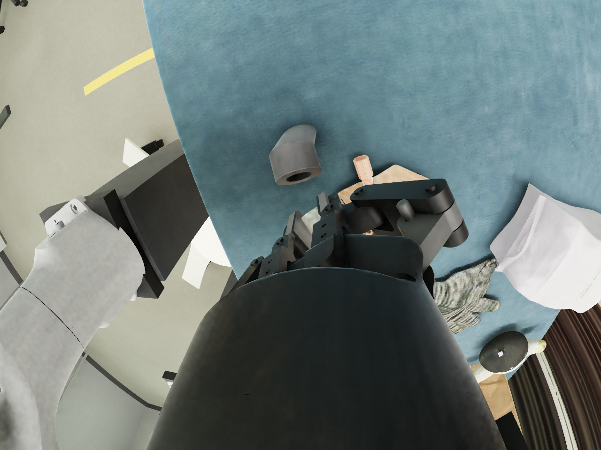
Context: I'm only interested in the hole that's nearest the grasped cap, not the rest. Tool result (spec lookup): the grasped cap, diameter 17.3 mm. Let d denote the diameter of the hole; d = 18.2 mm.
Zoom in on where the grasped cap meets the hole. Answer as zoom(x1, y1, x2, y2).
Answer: zoom(250, 140, 350, 240)
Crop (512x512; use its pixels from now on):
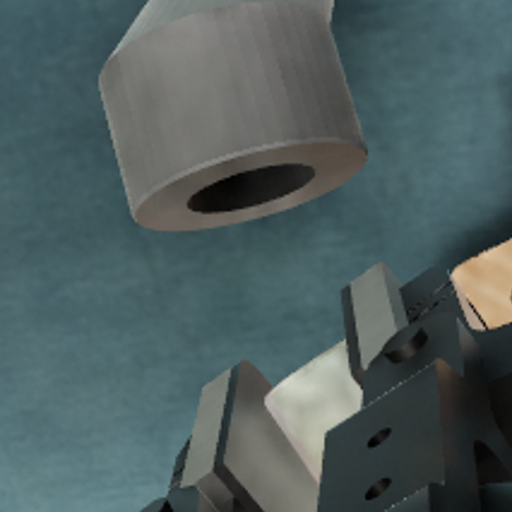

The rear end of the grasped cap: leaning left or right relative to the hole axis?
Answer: right

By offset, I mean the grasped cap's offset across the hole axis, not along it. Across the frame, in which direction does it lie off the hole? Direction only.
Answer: right

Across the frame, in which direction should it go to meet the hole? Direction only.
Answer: left

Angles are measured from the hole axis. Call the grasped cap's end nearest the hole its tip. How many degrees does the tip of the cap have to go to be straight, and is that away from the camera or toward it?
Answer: 4°, away from the camera

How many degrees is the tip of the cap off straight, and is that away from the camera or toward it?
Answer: 4°, toward the camera
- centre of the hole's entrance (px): [251, 189]
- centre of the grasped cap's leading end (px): [314, 363]
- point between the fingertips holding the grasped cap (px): [338, 395]
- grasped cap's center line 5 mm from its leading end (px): [335, 394]
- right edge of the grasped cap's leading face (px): [369, 327]
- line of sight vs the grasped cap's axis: 86°
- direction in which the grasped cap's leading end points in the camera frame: [-0.55, -0.83, 0.05]

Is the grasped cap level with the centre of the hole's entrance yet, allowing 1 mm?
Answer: no
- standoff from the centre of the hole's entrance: 26 mm
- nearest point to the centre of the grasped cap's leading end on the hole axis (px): [300, 367]
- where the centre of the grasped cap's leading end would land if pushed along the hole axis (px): [265, 185]
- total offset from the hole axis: 2 mm
